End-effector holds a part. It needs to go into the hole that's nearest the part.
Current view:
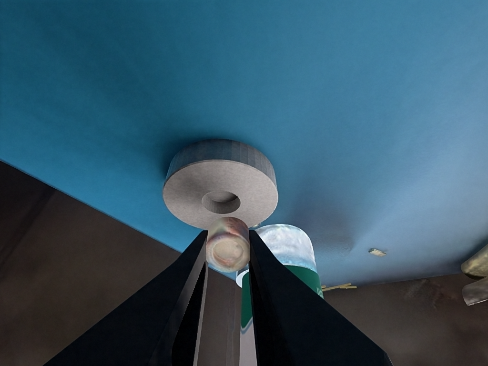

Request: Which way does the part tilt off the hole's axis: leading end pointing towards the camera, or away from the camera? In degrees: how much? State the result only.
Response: away, 23°

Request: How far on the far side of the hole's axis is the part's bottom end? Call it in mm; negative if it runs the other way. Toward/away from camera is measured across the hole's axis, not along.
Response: 0

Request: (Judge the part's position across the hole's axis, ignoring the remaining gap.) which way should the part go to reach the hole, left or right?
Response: left

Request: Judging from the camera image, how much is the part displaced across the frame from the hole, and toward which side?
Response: 5 mm toward the right
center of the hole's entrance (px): (221, 203)
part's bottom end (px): (228, 233)
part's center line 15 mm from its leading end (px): (227, 253)
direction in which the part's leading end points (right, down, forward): [-0.03, -0.41, 0.91]
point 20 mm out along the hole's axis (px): (218, 233)
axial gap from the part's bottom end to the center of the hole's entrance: 20 mm
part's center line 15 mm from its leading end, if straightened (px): (227, 261)
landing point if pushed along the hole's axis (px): (229, 203)
